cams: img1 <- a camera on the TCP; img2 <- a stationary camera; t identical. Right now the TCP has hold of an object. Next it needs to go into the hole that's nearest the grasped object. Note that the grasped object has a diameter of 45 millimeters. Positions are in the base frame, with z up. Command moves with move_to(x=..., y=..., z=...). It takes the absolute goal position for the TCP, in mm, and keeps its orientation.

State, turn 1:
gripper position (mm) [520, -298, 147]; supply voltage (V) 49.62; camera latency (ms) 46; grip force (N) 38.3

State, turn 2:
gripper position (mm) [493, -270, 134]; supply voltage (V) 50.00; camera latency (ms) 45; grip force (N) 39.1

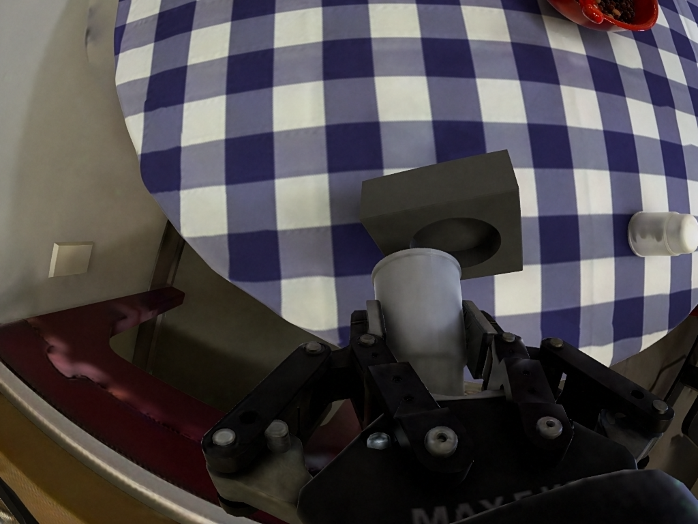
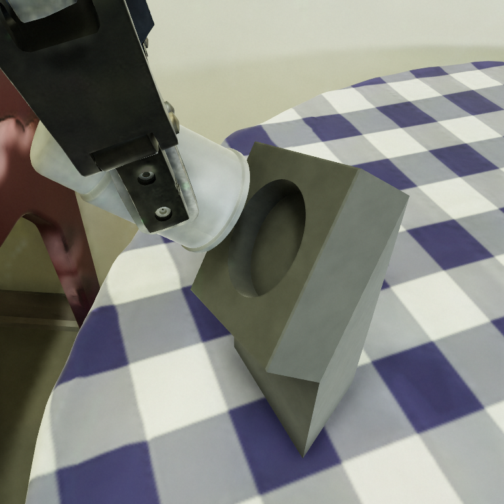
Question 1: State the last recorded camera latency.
45 ms
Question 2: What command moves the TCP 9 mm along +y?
move_to(x=493, y=-261, z=134)
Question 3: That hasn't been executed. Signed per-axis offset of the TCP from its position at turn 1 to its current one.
[-27, 28, -13]
